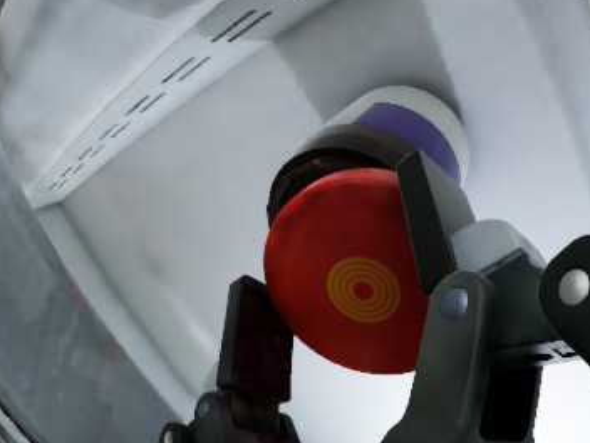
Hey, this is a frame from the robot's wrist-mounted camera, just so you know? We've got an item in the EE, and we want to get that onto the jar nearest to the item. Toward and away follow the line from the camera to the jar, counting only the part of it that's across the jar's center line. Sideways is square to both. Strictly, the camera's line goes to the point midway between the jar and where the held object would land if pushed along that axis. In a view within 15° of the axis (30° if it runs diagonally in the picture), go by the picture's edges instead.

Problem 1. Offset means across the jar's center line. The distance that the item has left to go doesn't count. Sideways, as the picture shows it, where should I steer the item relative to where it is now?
Further left

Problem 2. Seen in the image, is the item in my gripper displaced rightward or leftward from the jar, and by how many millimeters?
Rightward, 15 mm

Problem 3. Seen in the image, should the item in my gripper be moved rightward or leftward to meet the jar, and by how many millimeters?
Leftward, 15 mm

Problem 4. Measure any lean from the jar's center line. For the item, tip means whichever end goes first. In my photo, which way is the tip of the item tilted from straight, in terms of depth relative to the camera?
Away from the camera

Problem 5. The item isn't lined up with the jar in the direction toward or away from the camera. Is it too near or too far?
Too near
